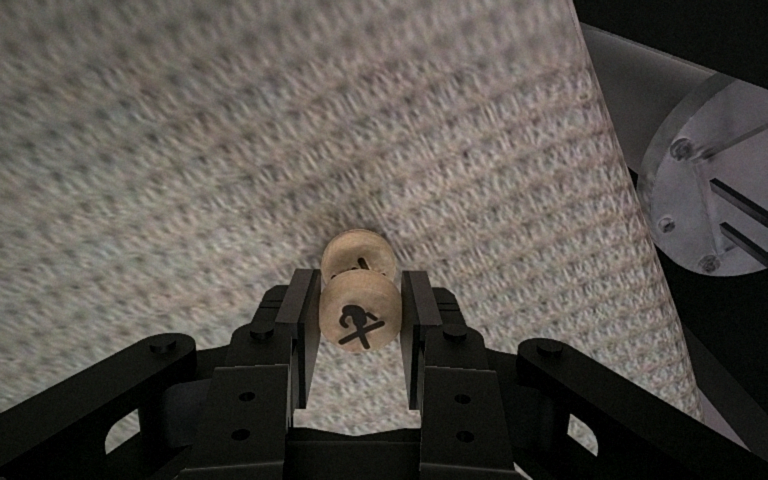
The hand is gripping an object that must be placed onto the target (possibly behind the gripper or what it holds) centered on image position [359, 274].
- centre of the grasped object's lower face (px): (361, 299)
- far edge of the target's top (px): (362, 303)
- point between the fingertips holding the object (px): (360, 310)
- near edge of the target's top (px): (356, 243)
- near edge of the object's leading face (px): (357, 267)
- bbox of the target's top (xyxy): [323, 243, 395, 303]
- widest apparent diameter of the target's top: 72 px
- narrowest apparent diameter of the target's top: 60 px
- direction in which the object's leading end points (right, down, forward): [-0.02, -0.54, 0.84]
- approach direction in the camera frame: [-0.10, -0.49, 0.86]
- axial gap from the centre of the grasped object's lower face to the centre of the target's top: 19 mm
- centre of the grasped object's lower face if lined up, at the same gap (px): (363, 308)
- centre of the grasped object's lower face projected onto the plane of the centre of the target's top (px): (357, 266)
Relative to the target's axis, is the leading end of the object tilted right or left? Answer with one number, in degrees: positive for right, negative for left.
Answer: 5
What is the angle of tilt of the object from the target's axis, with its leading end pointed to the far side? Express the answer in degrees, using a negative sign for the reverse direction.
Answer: -3
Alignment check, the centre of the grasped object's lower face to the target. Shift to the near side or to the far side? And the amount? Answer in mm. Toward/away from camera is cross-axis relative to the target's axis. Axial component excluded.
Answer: far side, 4 mm
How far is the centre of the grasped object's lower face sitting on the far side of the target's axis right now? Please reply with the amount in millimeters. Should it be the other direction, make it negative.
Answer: -4
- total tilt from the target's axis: 6°
